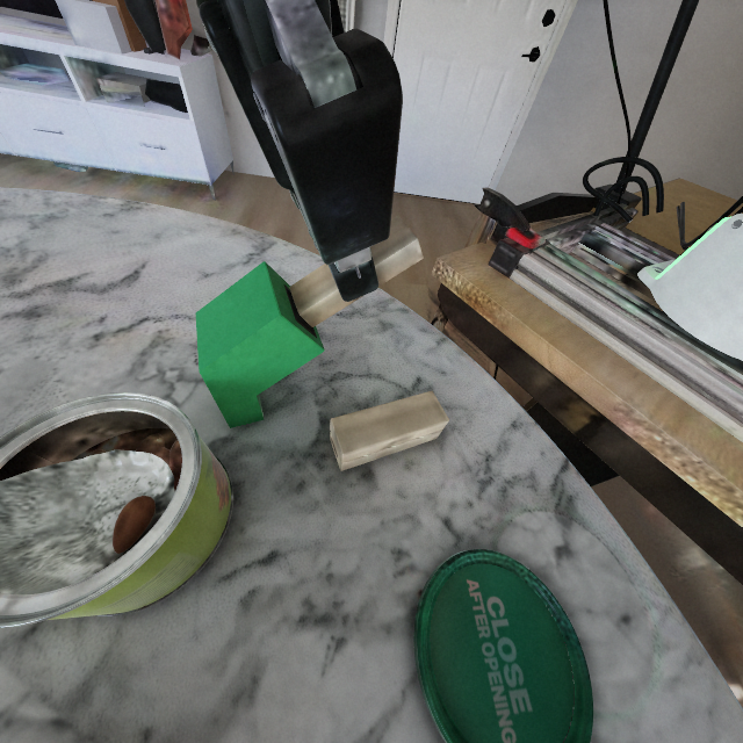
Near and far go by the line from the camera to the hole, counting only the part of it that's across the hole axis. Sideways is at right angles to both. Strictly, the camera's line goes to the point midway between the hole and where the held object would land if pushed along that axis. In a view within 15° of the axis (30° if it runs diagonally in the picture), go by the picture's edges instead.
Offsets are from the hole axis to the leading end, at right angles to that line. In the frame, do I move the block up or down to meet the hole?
down

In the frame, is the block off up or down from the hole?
up

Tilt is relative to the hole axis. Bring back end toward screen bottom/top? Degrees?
Toward screen top, 2°
